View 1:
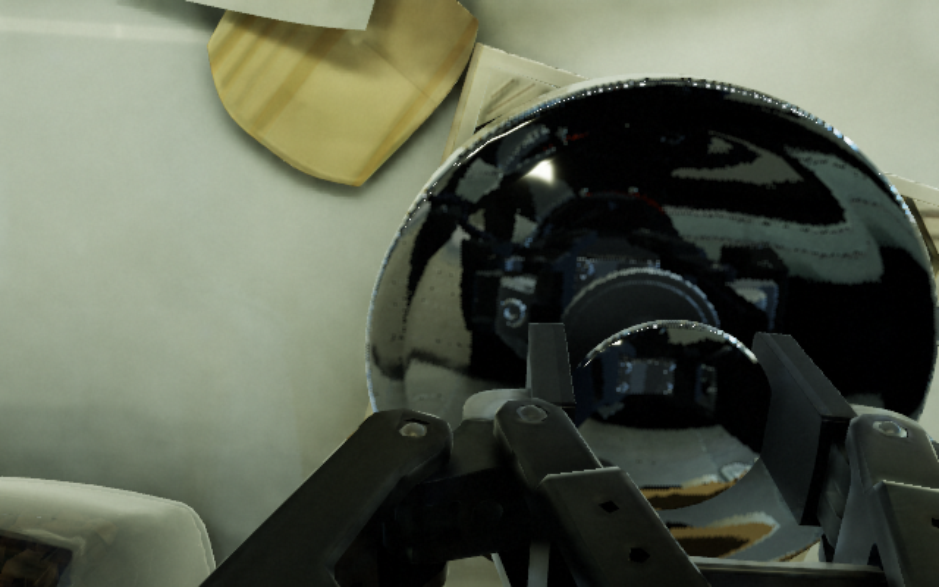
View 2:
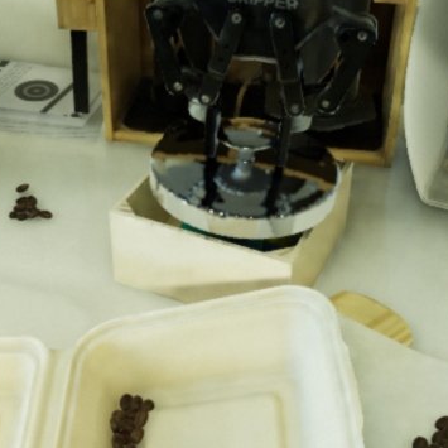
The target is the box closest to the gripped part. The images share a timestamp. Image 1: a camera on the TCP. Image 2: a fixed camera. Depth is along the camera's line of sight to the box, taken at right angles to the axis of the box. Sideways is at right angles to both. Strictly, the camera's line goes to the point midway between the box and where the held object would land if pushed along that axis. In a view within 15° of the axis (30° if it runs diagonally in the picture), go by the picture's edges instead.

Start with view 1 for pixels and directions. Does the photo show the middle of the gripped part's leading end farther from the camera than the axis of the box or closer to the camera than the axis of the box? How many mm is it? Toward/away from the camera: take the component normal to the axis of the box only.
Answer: closer, 13 mm

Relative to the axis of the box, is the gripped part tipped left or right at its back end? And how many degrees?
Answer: left, 3.5°
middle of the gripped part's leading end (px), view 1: (634, 342)
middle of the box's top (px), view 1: (644, 369)
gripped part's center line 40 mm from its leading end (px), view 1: (665, 422)
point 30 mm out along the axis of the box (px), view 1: (673, 423)
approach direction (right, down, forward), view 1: [-0.01, -0.31, 0.95]
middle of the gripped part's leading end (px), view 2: (242, 182)
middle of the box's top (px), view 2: (235, 185)
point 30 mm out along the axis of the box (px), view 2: (237, 148)
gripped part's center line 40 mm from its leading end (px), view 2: (248, 131)
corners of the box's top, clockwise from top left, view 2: (191, 123), (353, 160), (293, 265), (108, 211)
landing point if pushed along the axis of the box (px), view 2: (242, 195)
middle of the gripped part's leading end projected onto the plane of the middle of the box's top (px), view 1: (626, 326)

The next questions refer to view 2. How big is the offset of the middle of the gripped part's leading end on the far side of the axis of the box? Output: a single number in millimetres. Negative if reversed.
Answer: -12

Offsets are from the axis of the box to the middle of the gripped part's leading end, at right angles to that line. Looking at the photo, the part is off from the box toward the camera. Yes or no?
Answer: Yes
